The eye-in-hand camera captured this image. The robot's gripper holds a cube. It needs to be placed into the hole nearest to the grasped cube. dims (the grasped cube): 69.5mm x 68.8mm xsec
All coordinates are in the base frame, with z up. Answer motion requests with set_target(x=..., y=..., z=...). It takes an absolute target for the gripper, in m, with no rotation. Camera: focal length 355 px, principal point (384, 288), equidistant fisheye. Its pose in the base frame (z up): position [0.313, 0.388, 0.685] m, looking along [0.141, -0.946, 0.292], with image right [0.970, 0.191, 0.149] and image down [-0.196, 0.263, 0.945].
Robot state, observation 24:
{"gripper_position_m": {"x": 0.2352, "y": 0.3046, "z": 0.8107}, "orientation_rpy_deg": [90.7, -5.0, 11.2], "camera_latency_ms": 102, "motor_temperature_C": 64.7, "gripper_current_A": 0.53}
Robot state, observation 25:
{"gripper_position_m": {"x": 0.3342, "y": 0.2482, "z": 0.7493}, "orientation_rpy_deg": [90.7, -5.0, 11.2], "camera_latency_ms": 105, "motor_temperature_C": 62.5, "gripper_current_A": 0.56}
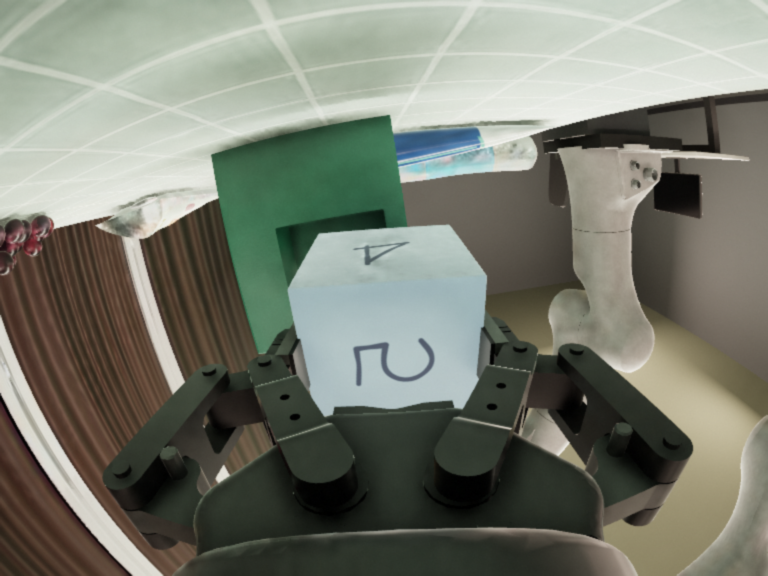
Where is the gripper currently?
{"x": 0.3342, "y": 0.2482, "z": 0.7493}
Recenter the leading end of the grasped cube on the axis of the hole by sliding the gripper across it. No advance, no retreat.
set_target(x=0.3036, y=0.2426, z=0.7433)
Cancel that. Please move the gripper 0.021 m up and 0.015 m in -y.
set_target(x=0.3342, y=0.2332, z=0.7703)
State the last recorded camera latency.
105 ms
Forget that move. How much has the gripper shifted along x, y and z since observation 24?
{"x": 0.0990, "y": -0.0564, "z": -0.0614}
